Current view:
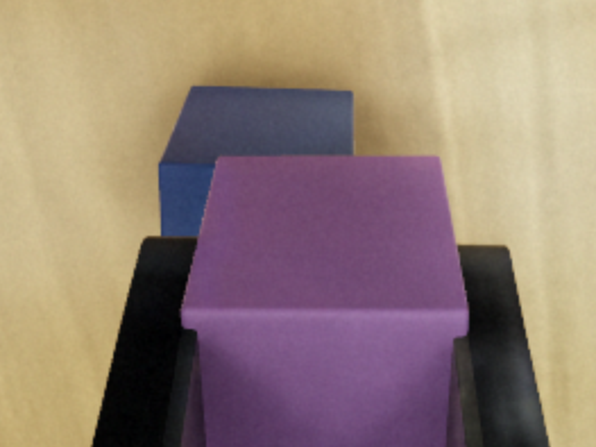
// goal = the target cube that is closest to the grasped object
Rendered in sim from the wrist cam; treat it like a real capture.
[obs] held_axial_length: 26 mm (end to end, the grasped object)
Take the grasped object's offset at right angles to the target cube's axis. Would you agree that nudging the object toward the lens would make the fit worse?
Yes

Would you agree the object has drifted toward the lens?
Yes

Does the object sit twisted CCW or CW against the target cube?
It sits twisted 2° CCW.

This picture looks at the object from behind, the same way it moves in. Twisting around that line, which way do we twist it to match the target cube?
Clockwise.

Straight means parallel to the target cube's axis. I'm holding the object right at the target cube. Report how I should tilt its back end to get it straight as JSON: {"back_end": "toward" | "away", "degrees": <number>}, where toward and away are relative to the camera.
{"back_end": "toward", "degrees": 4}

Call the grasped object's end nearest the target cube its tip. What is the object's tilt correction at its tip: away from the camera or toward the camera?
The tip needs 4° away from the camera.

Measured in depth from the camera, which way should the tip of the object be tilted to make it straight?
Away from the camera

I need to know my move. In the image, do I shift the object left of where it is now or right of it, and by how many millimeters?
Left of it, 9.2 mm

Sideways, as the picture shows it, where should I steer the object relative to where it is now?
Further left

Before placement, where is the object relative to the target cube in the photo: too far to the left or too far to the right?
It's too far to the right.
